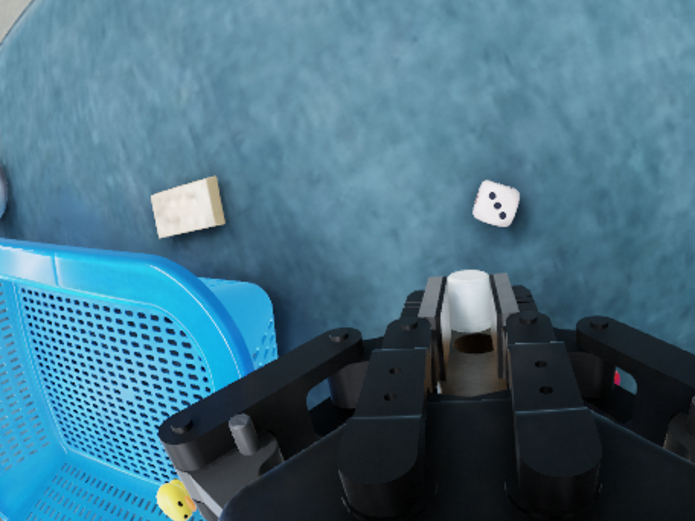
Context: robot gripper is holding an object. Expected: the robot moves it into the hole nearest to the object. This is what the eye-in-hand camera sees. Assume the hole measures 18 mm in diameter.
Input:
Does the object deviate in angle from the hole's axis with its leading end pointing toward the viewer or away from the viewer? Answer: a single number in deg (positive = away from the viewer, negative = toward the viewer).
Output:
0.5
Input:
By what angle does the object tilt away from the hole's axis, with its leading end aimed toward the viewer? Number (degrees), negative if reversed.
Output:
-0.5
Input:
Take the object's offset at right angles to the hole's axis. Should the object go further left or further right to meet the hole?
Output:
right
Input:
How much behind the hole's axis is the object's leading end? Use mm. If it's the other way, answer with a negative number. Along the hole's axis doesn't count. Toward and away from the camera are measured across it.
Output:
-2.2
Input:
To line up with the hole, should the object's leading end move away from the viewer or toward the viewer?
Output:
Away
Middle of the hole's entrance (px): (476, 343)
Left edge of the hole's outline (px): (452, 344)
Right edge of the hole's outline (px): (500, 342)
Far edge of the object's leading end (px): (470, 315)
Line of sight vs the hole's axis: 64.9 degrees
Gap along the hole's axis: 9.0 mm
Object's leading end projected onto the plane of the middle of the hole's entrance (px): (471, 346)
